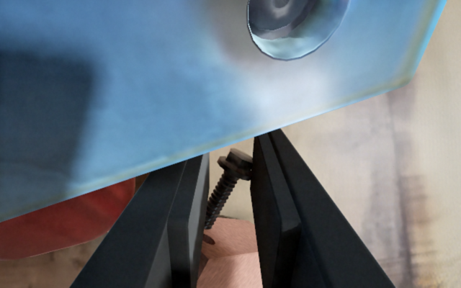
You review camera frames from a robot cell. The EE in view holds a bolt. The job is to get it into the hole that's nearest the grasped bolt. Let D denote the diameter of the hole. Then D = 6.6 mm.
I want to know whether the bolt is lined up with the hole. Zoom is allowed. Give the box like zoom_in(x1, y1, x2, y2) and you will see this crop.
zoom_in(150, 140, 280, 270)
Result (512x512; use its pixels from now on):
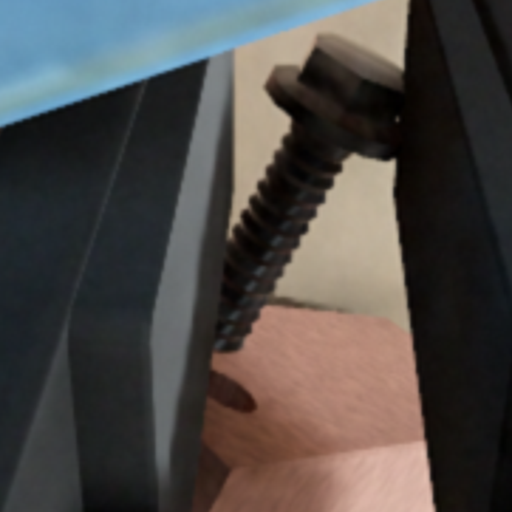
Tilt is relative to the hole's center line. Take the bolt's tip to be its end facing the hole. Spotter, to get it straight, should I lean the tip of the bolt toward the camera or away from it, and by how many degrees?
Toward the camera, 13°
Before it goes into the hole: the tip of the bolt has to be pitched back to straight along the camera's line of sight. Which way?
Toward the lens
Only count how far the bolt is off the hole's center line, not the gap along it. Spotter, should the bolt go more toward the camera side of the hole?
Yes
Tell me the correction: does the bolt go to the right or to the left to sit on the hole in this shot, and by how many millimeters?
To the right, 3.0 millimeters
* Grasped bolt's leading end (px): [211, 336]
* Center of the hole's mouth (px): [223, 389]
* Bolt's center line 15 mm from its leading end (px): [291, 192]
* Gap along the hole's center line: 2.7 mm
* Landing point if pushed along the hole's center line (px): [196, 364]
